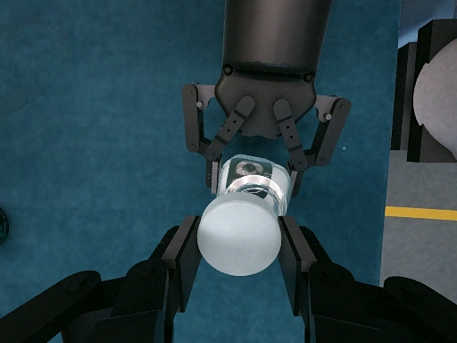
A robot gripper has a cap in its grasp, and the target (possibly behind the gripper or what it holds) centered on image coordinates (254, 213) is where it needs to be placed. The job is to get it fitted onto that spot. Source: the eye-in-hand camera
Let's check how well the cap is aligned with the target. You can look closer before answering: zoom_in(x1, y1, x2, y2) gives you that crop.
zoom_in(170, 150, 310, 290)
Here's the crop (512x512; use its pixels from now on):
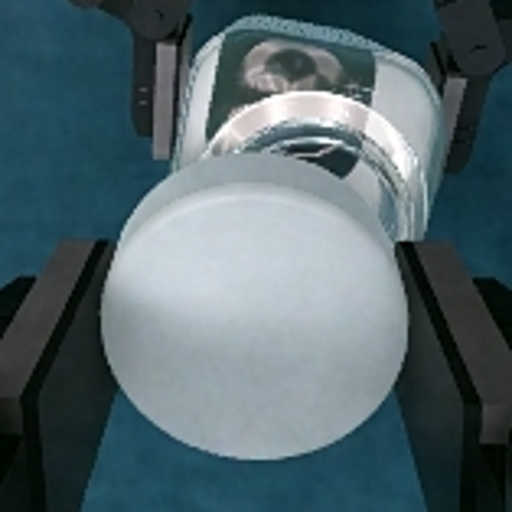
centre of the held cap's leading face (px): (254, 285)
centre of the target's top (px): (311, 230)
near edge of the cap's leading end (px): (243, 151)
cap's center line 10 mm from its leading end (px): (252, 325)
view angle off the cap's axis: 29°
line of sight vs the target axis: 17°
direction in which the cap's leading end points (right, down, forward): [0.06, -0.25, 0.97]
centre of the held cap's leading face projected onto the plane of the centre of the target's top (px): (256, 229)
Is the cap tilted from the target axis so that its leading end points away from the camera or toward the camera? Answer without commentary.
toward
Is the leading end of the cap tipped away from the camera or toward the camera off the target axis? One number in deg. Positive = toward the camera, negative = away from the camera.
9
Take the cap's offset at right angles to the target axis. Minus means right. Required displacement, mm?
-9 mm
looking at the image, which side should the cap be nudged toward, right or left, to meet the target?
right
